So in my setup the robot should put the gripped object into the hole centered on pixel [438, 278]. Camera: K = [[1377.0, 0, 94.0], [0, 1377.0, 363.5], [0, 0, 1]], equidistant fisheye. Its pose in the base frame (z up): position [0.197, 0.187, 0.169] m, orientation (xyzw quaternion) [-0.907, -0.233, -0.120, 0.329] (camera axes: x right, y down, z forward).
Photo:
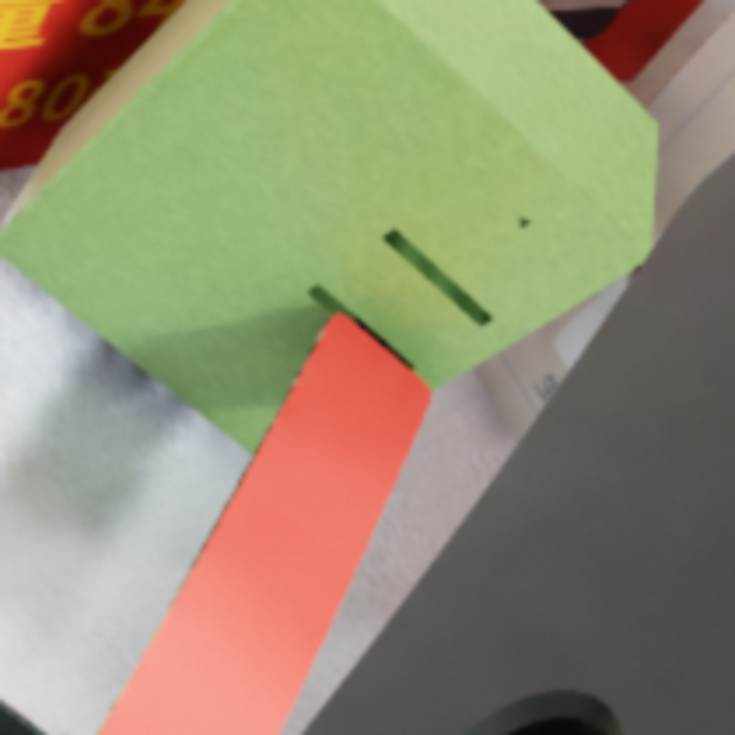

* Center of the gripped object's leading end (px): (383, 352)
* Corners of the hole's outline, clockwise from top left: (381, 237), (394, 228), (494, 318), (480, 327)
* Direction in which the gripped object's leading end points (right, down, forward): [0.45, -0.63, 0.63]
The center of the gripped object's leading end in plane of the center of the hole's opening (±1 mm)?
No
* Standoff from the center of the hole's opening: 4 mm
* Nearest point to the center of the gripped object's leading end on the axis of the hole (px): (434, 296)
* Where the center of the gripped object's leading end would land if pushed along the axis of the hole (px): (388, 334)
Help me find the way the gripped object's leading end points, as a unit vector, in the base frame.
[0.11, 0.99, 0.03]
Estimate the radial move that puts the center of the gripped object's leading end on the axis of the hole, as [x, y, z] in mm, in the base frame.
[-0.1, 0.0, 13.6]
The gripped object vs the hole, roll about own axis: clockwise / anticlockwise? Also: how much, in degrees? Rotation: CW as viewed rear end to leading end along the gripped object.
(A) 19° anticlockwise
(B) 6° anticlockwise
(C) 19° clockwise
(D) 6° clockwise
B
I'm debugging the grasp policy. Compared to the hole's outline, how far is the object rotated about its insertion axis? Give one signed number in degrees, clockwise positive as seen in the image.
-6°
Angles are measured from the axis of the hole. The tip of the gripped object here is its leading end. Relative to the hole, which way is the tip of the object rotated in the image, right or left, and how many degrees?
Right, 6 degrees
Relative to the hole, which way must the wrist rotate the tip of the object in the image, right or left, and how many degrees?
Left, 6 degrees
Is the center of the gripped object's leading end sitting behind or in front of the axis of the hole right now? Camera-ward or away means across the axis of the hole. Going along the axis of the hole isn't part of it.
Behind
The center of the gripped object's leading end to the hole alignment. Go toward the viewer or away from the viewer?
Toward
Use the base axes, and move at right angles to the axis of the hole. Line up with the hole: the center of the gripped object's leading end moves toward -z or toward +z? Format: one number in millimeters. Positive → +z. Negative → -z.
14
